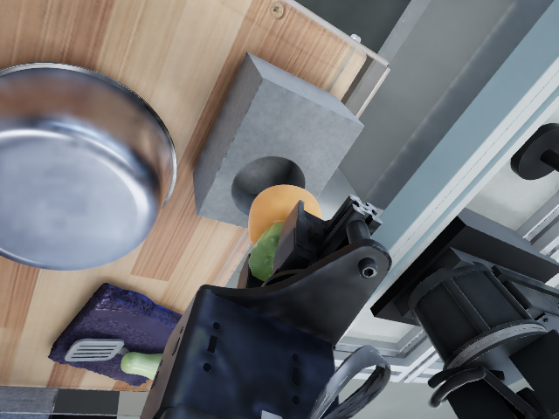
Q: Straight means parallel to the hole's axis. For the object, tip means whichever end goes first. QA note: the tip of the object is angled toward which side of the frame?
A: Right
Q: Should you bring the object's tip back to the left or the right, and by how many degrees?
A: The left, 11°
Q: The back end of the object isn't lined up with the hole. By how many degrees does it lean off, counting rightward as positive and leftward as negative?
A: -11°
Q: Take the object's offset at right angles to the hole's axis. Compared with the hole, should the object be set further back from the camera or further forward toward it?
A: Further forward
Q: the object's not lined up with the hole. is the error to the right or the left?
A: to the right
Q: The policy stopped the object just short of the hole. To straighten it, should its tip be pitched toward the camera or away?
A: Its tip should be pitched toward the camera.
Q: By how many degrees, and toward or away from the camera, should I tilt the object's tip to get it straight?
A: 10 degrees, toward the camera.
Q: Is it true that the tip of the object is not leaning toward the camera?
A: Yes
